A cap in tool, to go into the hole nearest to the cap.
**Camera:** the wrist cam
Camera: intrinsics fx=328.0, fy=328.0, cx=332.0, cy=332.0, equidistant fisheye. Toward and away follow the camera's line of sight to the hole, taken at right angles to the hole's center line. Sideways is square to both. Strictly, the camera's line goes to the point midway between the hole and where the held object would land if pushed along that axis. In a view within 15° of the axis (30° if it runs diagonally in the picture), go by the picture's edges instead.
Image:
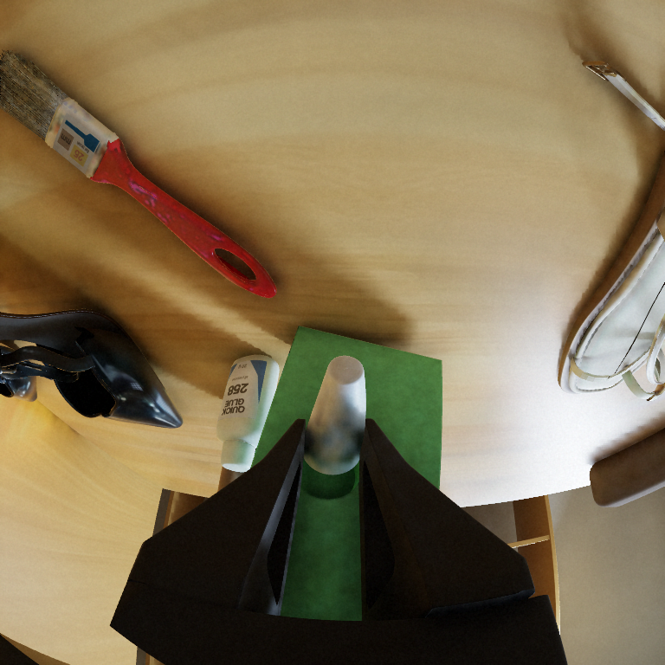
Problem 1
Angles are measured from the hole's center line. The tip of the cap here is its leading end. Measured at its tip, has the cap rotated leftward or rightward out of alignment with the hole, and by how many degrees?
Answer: Rightward, 4.1°

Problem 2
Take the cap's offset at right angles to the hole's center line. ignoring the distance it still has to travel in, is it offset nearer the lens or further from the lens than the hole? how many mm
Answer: further from the lens, 5 mm

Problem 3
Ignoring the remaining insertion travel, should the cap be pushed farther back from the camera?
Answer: No.

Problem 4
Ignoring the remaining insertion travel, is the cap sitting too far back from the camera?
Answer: Yes.
